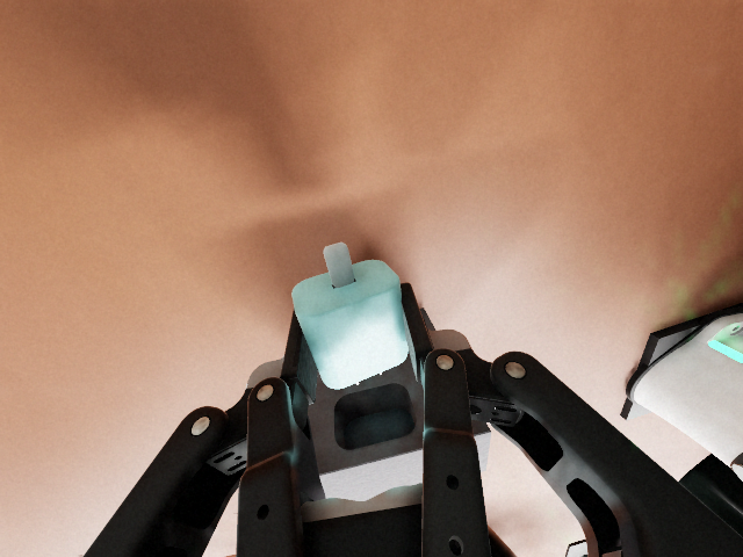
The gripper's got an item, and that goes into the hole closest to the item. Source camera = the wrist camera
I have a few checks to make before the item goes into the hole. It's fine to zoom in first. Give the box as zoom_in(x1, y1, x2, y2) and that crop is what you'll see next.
zoom_in(200, 230, 500, 530)
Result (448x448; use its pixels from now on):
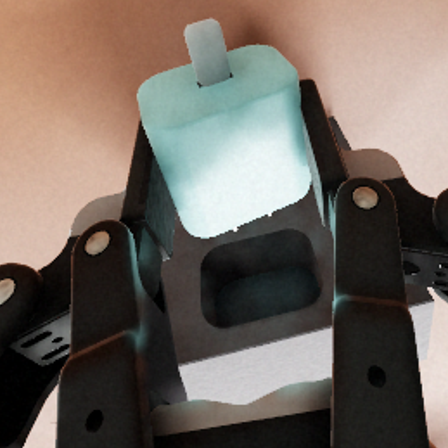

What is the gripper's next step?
Twist the item 12° clockwise, as seen from its back end. Shift the item 2.6 mm left. Then slide it straight in.

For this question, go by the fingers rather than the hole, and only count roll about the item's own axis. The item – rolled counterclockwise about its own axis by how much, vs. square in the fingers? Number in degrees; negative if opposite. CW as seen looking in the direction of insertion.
16

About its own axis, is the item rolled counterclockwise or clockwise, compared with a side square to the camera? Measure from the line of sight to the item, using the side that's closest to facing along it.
Counterclockwise
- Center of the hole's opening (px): (258, 273)
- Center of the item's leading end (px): (250, 217)
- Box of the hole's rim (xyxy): [200, 229, 321, 327]
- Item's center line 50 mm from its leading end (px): (220, 101)
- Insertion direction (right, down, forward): [0.17, 0.84, 0.52]
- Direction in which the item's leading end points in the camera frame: [0.16, 0.85, 0.51]
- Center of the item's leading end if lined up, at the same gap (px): (243, 220)
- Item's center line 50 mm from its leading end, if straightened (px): (219, 103)
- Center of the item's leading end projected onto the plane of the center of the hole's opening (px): (264, 270)
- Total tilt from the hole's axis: 1°
